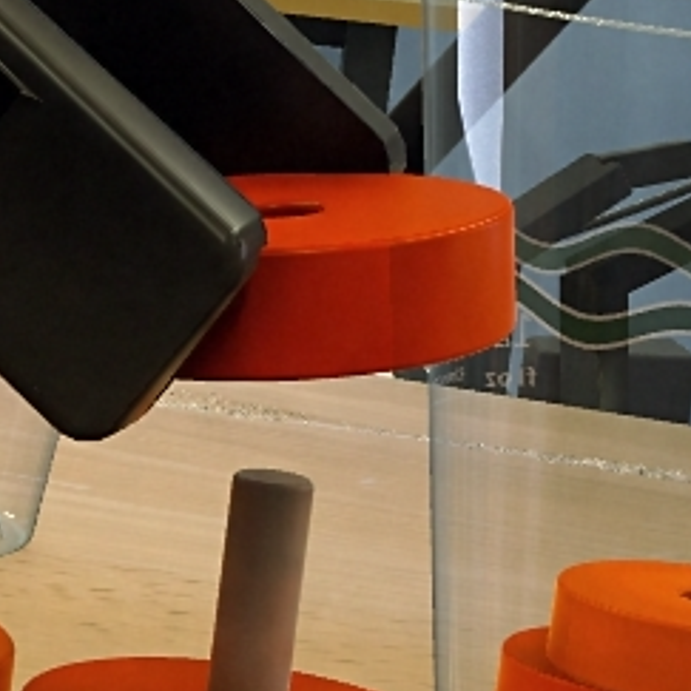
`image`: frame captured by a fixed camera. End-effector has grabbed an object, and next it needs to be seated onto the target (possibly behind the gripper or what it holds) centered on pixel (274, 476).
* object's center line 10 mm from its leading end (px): (279, 210)
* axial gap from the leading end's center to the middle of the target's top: 13.0 mm
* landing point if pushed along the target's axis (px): (263, 493)
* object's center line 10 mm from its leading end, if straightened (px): (298, 210)

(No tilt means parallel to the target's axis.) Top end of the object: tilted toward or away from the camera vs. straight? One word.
toward

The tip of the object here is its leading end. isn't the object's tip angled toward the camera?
no

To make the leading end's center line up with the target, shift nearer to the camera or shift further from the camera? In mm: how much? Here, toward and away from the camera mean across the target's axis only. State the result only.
further, 7.8 mm

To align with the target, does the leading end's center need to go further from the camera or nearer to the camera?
further
